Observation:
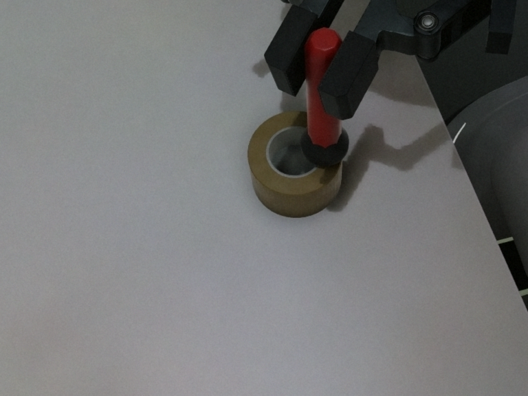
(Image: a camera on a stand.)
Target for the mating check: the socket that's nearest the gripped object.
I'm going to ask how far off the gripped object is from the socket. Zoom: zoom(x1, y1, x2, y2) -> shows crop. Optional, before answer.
zoom(220, 0, 430, 210)
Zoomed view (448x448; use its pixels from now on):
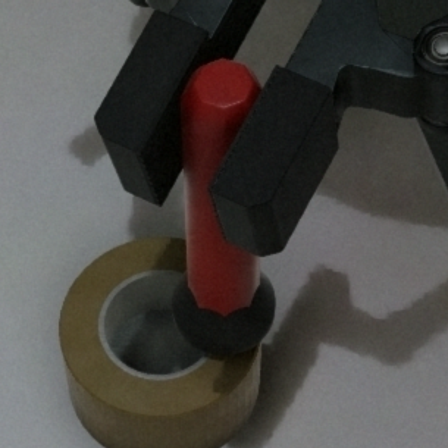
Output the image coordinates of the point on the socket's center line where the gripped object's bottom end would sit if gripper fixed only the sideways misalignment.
[159, 319]
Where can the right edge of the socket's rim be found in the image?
[216, 322]
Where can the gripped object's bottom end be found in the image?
[223, 310]
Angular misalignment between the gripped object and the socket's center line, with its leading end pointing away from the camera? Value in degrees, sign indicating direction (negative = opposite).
-1
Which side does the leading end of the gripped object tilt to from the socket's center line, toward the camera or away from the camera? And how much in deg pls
Toward, 1°
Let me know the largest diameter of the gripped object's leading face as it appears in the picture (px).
103 px
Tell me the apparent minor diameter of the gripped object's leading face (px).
90 px
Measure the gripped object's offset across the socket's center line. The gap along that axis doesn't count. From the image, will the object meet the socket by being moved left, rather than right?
Yes
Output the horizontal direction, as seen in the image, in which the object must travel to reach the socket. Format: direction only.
left
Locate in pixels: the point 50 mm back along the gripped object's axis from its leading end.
[223, 128]
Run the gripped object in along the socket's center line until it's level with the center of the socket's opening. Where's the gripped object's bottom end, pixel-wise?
[223, 315]
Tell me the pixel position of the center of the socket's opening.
[159, 324]
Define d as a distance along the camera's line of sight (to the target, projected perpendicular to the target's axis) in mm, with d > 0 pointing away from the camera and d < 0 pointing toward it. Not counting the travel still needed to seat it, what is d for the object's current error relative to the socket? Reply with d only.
1.2
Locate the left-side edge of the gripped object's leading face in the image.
[172, 312]
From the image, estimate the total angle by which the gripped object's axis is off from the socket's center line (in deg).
1°
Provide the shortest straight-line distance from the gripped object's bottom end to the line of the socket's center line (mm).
10.1 mm
